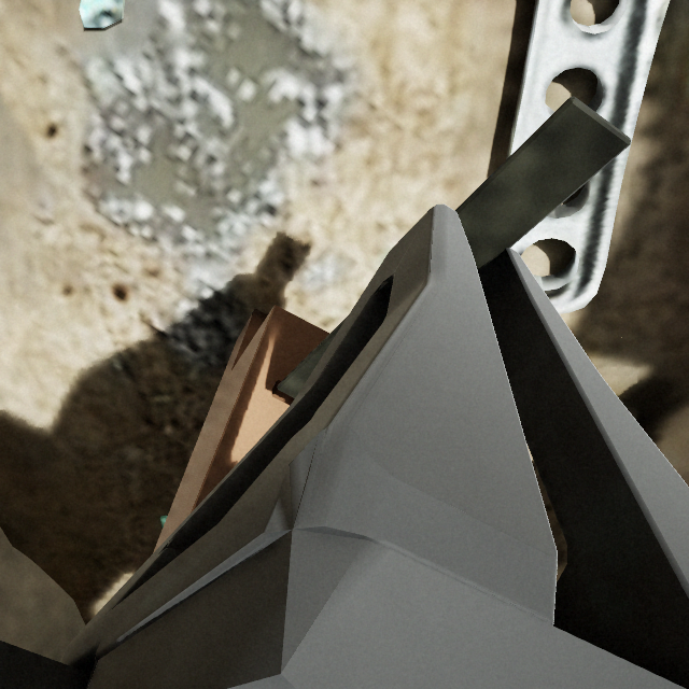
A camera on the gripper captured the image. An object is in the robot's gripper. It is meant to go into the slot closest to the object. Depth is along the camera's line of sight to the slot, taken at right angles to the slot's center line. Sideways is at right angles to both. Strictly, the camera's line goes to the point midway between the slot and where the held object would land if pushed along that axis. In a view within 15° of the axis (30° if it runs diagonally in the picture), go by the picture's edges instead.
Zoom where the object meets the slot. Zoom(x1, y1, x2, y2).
zoom(180, 340, 330, 490)
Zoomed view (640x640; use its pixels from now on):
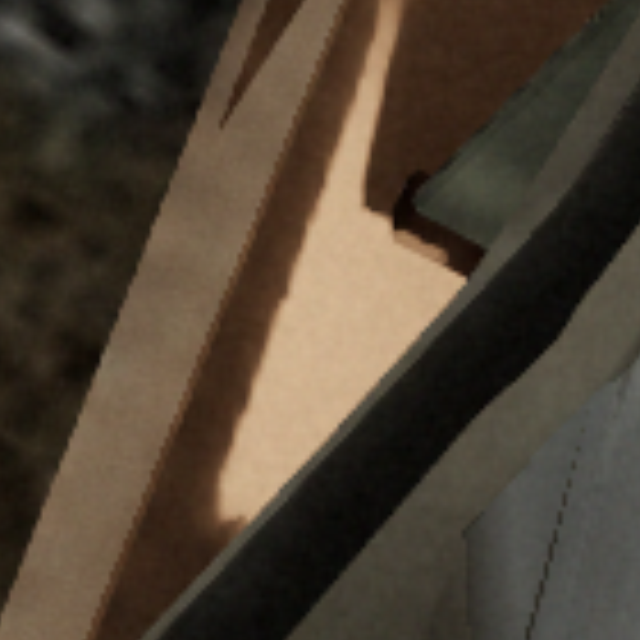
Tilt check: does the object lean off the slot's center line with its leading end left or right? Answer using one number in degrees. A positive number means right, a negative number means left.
-6
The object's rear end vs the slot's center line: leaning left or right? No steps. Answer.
Right
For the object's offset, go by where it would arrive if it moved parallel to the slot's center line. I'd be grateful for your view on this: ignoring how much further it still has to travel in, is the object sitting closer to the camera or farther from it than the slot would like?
closer
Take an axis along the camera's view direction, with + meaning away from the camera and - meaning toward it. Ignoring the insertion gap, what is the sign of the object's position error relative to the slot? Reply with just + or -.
-
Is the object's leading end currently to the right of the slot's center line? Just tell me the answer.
No
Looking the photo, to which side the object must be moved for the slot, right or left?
Right
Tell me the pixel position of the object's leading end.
(505, 250)
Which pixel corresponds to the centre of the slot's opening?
(519, 261)
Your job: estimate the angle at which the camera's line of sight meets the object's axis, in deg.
40°
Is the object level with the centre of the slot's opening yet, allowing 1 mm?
No
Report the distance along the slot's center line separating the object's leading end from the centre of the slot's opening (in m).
0.0068 m
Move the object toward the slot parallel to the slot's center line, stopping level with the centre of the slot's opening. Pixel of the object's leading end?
(450, 318)
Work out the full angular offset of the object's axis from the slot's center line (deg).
6°
